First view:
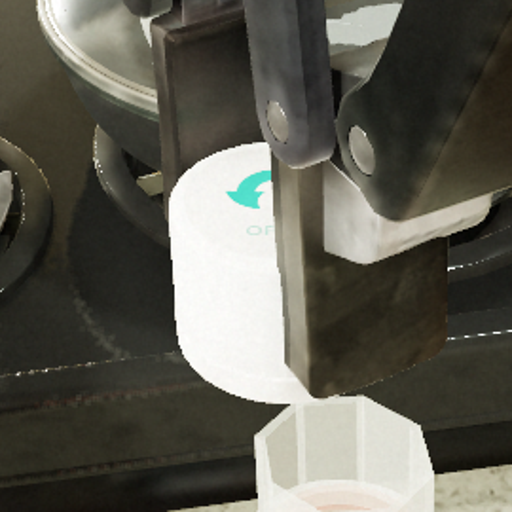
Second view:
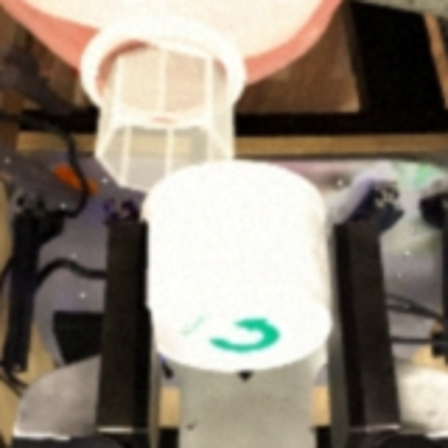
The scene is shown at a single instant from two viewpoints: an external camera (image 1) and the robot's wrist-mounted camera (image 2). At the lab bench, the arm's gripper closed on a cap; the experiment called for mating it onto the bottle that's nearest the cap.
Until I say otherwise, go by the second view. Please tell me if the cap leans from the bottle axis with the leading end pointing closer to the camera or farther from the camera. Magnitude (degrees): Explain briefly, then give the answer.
If it were straight, the cap would be seen about 55° from end-on
It's seen about 54° from end-on
Its rear end leans 55 - 54 = 1° closer to the camera, so its leading end points farther from the camera
Answer: Farther, 1 degree
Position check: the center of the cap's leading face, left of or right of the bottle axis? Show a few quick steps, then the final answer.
Leading end at (233, 215), bottle at (164, 157)
Gap along the axis ≈ 14.4 mm
Pushed straight on, it lands at (232, 150)
Its miss has a component of 68.0 px right
Scale that way ≈ 5.54 px/mm
Offset = 68.0 / 5.54 = 12.3 mm
Answer: Right
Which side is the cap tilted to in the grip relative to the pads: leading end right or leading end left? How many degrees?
0 degrees
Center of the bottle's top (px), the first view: (342, 454)
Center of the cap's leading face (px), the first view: (283, 329)
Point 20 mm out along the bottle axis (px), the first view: (340, 346)
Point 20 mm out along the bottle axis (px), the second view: (159, 248)
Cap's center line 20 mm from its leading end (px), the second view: (234, 317)
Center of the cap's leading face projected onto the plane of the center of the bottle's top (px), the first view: (286, 404)
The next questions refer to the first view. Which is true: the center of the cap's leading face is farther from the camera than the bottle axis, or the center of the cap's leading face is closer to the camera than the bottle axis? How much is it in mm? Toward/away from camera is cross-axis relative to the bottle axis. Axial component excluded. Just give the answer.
Farther, 9.8 mm
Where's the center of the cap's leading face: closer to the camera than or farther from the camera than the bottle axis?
Farther
